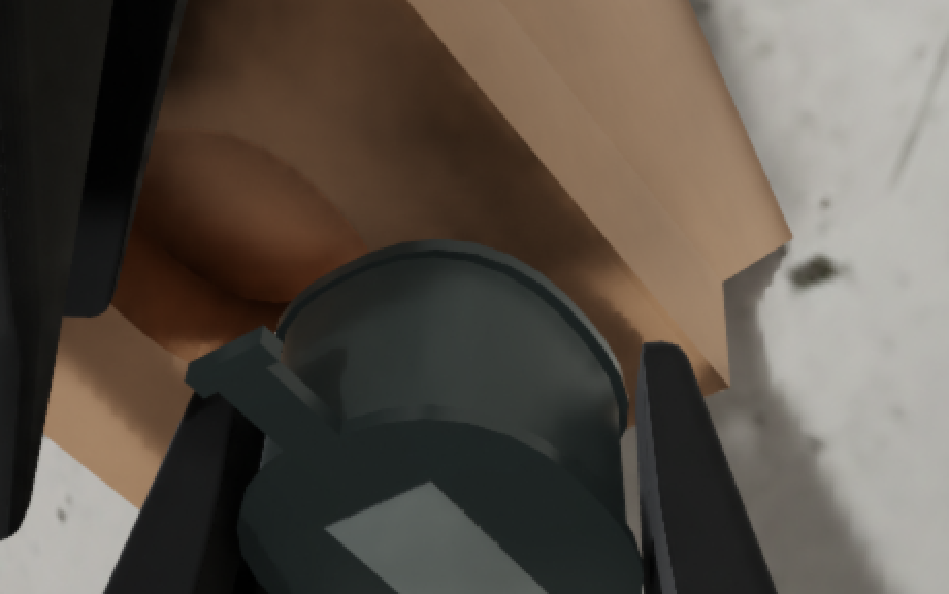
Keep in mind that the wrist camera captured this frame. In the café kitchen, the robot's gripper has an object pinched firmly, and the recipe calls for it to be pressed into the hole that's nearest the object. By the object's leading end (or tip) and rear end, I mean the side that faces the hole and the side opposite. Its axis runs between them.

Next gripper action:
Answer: Swing the object's rear end 3° left, pivoting on its leading end. Move the object 23.9 mm left and 9.4 mm to the far side. Then push it straight in.
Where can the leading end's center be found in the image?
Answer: x=453, y=378
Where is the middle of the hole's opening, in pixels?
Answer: x=224, y=262
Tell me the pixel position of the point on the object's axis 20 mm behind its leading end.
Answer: x=444, y=562
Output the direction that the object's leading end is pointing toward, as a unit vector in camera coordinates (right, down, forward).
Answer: [-0.02, -0.60, 0.80]
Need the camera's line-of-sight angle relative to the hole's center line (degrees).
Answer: 44°
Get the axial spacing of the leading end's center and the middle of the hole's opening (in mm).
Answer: 17.8 mm
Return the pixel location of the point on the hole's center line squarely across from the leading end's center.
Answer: x=180, y=390
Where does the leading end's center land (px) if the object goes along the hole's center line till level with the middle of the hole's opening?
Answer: x=471, y=249
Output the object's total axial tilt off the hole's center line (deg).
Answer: 4°
